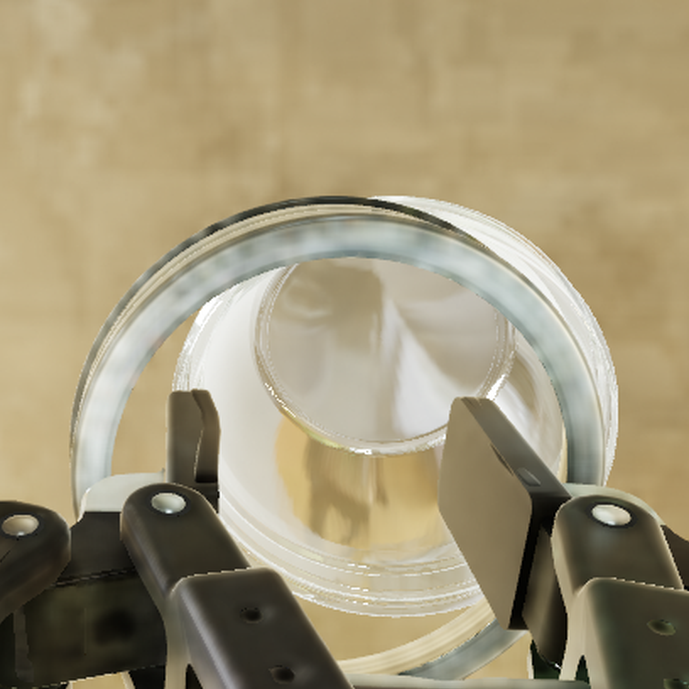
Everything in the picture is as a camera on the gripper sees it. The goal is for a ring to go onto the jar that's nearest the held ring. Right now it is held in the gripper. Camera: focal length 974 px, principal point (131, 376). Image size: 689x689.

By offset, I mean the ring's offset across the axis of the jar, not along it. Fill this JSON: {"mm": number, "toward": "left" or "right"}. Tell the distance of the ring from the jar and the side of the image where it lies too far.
{"mm": 11.8, "toward": "left"}
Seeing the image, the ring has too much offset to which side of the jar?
The left
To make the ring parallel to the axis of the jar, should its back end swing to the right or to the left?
left
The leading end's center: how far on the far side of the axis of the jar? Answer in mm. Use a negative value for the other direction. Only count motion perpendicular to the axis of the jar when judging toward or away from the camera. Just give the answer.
-5.3
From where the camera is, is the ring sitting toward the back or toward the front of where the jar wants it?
front
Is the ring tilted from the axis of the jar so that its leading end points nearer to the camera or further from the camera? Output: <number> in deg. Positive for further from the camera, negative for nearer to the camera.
5
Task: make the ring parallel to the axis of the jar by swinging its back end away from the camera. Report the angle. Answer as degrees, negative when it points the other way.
5
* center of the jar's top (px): (385, 435)
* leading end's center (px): (319, 448)
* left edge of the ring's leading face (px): (70, 455)
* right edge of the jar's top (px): (618, 444)
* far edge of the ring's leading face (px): (320, 669)
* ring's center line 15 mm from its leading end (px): (335, 479)
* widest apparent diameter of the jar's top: 444 px
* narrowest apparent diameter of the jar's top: 392 px
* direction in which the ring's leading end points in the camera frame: [0.02, -0.27, 0.96]
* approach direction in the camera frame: [0.22, -0.35, 0.91]
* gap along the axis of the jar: 18.7 mm
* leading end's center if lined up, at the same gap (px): (387, 478)
